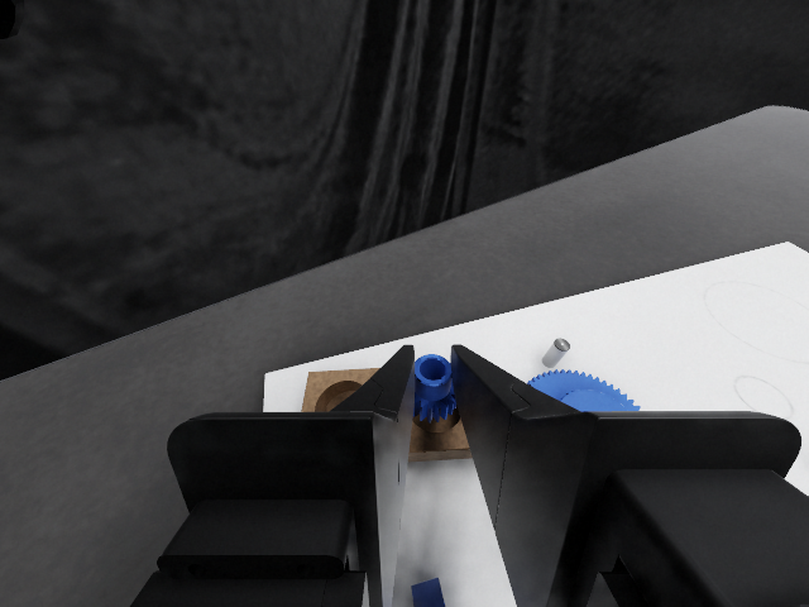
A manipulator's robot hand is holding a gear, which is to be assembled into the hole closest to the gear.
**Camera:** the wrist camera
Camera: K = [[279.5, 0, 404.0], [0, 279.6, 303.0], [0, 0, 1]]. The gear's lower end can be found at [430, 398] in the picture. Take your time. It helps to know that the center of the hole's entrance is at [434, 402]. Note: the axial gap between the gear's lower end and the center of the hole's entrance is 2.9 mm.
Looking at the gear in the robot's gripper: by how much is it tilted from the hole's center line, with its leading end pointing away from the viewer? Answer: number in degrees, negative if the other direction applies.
-12
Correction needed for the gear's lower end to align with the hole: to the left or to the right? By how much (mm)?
2 mm right
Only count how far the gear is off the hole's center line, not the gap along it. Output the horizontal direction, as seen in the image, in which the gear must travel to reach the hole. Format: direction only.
right
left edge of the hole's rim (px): [406, 397]
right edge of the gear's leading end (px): [456, 402]
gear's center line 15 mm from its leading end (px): [432, 377]
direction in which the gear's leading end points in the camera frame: [0.02, 0.78, 0.62]
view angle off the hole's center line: 21°
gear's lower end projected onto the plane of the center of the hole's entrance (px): [430, 401]
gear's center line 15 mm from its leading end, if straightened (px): [432, 384]
